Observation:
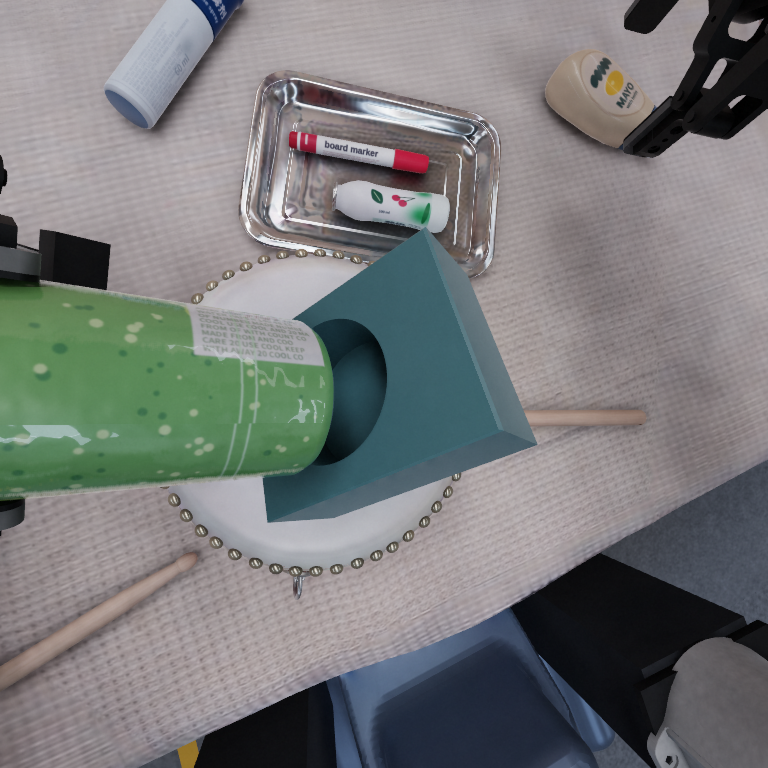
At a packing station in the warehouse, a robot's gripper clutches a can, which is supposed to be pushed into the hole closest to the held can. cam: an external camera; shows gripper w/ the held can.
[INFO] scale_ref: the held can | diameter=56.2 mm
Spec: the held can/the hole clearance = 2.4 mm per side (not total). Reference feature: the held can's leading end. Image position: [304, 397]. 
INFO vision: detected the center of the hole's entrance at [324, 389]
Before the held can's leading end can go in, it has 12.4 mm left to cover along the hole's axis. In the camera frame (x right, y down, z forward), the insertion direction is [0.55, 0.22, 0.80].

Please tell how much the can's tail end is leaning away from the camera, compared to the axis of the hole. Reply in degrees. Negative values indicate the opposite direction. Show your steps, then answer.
If it were straight, the can would be seen about 47° from end-on
It's seen about 65° from end-on
Its tail end leans 65 - 47 = 18° further from the camera, so its leading end points nearer to the camera
So: 18
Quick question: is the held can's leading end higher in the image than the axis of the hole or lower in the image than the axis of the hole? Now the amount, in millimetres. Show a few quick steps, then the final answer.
Leading end at [304, 397], hole at [324, 389]
Gap along the axis ≈ 12.4 mm
Pushed straight in, it lands at [326, 403]
Its miss has a component of 12.9 px toward the bottom of the picture
Scale that way ≈ 2.48 px/mm
Offset = 12.9 / 2.48 = 5.2 mm
So: 5.2 mm lower
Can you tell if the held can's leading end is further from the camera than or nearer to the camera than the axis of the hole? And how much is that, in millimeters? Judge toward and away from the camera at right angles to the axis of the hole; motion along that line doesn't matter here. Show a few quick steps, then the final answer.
Leading end at [304, 397], hole at [324, 389]
Gap along the axis ≈ 12.4 mm
Pushed straight in, it lands at [326, 403]
Its miss has a component of 6.2 px nearer to the camera
Scale that way ≈ 1.8 px/mm
Offset = 6.2 / 1.8 = 3.4 mm
So: 3.4 mm nearer
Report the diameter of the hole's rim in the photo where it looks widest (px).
150
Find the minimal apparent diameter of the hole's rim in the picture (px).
109
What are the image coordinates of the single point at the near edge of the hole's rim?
[382, 406]
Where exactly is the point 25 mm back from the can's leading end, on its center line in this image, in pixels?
[236, 395]
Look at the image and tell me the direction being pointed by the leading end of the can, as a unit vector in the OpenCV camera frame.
[0.80, 0.05, 0.59]
